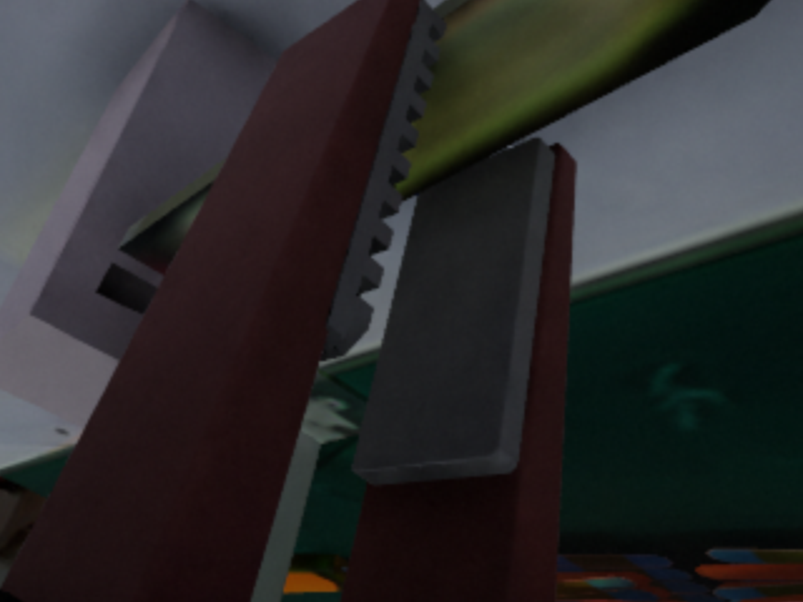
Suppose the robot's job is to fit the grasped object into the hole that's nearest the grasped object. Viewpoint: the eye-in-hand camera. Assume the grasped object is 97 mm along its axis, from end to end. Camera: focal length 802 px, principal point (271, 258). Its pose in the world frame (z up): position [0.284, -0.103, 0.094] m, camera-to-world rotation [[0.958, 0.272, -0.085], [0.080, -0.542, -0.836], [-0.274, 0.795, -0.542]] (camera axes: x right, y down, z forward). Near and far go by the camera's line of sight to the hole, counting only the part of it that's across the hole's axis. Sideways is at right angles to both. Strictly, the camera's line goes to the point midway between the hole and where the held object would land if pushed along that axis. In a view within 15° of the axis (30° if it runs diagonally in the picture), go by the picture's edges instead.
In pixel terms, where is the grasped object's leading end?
(168, 269)
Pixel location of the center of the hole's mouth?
(156, 306)
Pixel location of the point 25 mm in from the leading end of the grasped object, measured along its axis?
(278, 200)
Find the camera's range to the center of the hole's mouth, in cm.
13.3 cm
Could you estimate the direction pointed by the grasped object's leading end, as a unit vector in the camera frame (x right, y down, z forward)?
[-0.68, 0.39, 0.62]
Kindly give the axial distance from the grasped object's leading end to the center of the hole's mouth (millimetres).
8.6
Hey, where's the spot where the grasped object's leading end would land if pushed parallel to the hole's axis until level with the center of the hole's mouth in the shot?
(144, 287)
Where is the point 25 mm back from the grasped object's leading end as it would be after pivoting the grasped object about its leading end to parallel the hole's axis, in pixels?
(251, 207)
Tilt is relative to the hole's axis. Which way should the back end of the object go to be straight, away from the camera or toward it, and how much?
Toward the camera, 12 degrees.
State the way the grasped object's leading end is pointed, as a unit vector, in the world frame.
[-0.60, -0.78, 0.16]
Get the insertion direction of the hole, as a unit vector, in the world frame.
[-0.49, -0.87, 0.00]
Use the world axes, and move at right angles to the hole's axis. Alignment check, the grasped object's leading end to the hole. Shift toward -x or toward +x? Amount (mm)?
2.7 mm +x
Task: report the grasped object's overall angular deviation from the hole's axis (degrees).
12
